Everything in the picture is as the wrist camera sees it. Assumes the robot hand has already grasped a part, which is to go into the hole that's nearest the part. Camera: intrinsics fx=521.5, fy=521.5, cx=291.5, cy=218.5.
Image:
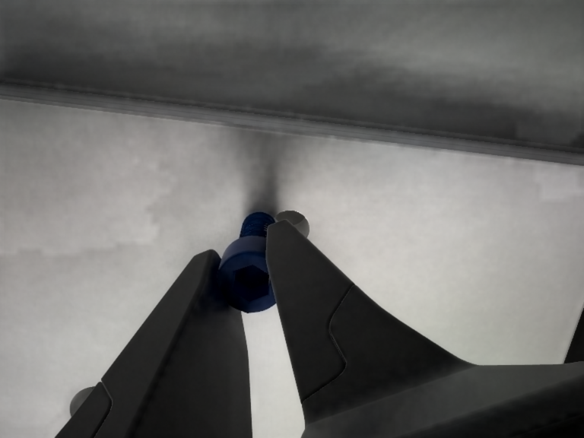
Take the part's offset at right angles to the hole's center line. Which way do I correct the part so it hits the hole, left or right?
right
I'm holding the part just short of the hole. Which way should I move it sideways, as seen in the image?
Right.
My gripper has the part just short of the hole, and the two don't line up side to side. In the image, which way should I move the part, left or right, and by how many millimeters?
Right, 7 mm
